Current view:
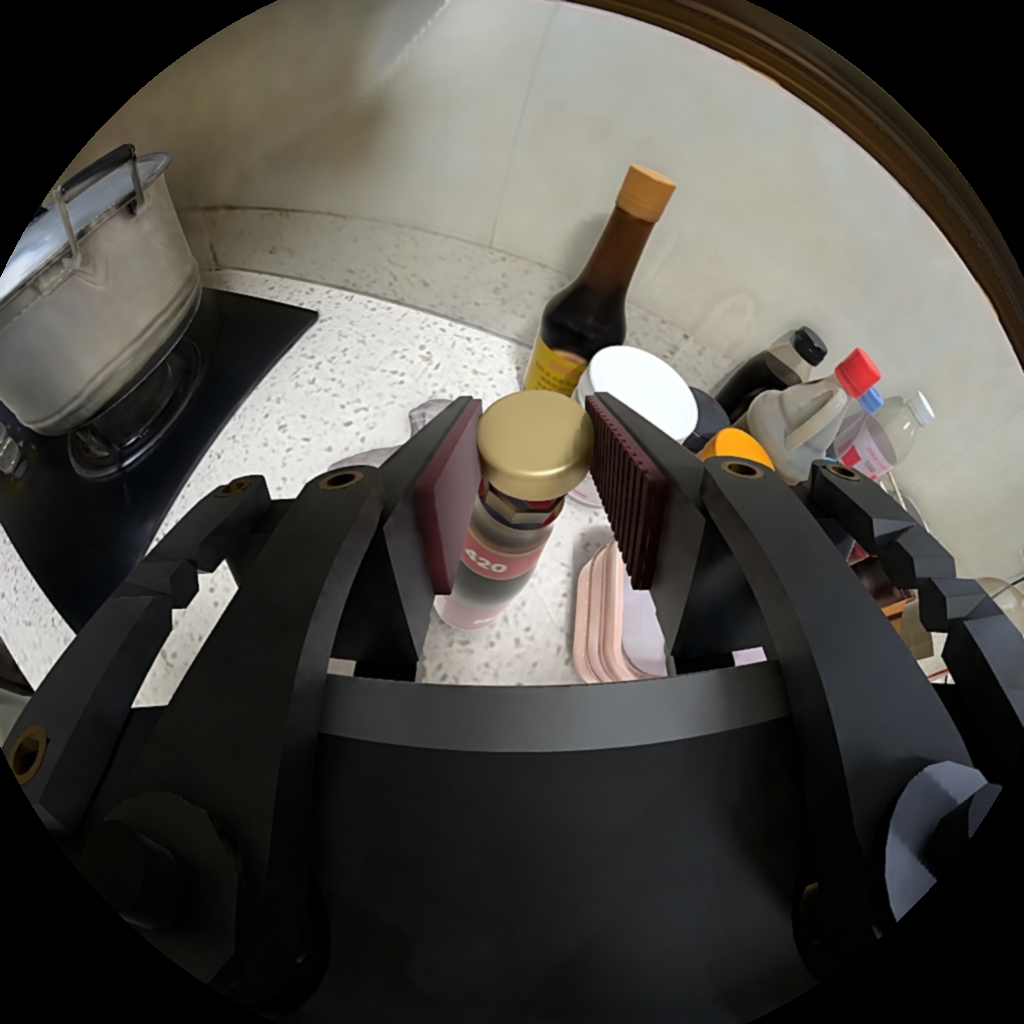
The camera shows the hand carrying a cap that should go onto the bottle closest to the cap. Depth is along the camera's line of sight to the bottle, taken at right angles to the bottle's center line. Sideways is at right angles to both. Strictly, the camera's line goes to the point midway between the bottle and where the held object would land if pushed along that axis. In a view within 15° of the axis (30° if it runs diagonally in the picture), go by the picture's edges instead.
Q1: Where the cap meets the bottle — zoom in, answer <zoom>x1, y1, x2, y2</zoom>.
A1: <zoom>420, 320, 620, 520</zoom>
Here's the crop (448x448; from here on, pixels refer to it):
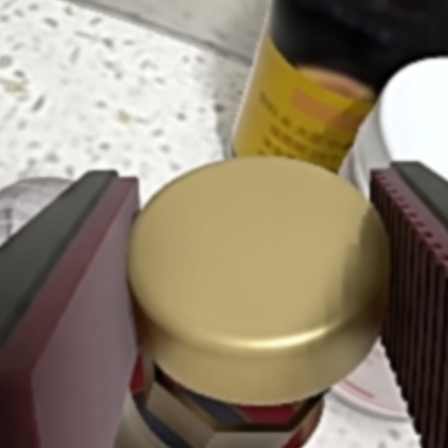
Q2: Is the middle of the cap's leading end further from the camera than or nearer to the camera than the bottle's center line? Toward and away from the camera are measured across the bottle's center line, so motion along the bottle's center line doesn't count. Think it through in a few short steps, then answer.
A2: Bottom at [259, 301], bottle at [243, 347]
Gap along the axis ≈ 9.4 mm
Pushed straight on, it lands at [241, 336]
Its miss has a component of 9.5 px further from the camera
Scale that way ≈ 5.87 px/mm
Offset = 9.5 / 5.87 = 1.6 mm
Answer: Further
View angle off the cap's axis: 39 degrees
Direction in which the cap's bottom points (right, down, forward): [0.06, 0.51, 0.86]
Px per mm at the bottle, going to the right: 7.1
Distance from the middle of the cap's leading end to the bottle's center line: 1.9 mm
